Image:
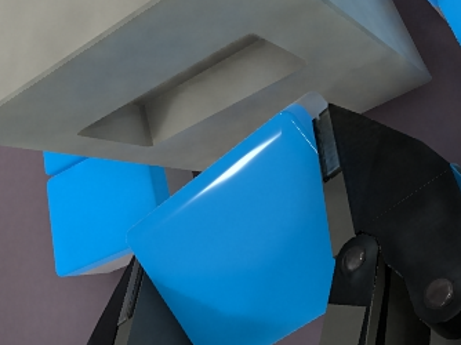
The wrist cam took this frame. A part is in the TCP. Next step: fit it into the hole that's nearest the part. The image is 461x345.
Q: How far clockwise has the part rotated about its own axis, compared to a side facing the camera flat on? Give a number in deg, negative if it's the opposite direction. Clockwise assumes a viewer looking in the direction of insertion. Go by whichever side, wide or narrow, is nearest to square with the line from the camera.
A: -27
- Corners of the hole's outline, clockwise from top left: x=72, y=134, x=250, y=31, x=311, y=63, x=150, y=147
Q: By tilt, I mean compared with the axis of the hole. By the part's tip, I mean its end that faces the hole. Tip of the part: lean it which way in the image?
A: Right
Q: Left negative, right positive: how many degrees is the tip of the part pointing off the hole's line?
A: -21°
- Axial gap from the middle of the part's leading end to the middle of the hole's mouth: 15.2 mm
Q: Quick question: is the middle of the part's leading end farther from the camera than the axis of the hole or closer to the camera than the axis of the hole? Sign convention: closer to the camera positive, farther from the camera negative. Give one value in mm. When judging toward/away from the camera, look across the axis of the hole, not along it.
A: -3.6
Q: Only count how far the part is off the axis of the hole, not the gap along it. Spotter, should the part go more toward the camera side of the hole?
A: Yes
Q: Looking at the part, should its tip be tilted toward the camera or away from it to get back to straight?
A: away
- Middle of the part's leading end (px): x=220, y=159
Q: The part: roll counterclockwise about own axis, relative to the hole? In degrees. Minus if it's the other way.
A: 0
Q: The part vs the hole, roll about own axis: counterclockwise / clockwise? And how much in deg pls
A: 0°
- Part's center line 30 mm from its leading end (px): x=300, y=270
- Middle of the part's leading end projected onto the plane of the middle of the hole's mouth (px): x=204, y=101
